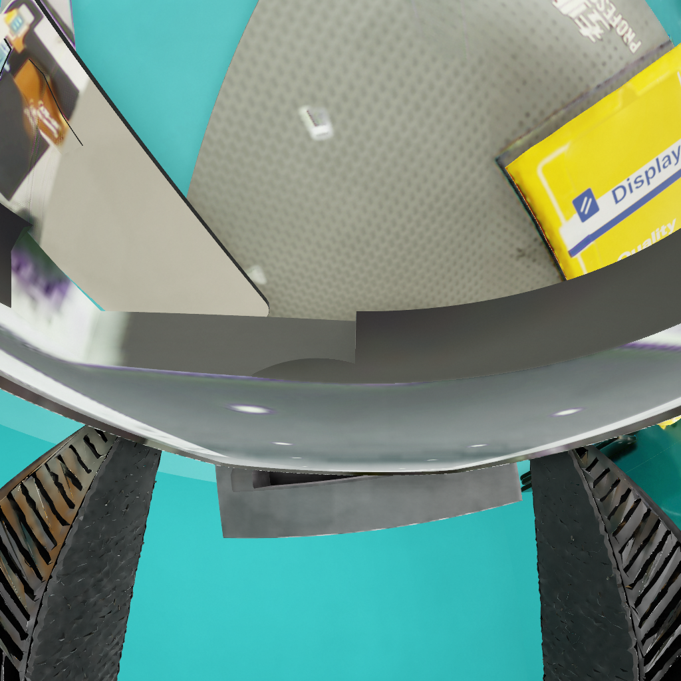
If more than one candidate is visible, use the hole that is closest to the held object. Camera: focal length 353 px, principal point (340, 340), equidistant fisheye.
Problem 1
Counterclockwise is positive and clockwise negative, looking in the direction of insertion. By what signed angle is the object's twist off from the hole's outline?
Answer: -9°

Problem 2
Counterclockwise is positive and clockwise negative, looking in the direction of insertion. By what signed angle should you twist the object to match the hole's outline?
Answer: +9°

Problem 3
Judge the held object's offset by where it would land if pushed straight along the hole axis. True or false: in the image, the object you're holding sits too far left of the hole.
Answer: True

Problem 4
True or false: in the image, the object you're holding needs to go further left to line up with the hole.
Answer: False

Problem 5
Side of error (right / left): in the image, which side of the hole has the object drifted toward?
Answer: Left

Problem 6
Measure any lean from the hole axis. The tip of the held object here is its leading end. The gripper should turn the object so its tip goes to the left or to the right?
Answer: So the tip goes to the right.

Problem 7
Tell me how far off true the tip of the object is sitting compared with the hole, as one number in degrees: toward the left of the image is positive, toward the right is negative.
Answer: 13°

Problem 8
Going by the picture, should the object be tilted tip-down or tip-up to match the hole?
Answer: tip-up

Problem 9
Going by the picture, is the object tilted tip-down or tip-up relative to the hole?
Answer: tip-down

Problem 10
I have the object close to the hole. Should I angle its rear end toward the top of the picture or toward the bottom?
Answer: Bottom
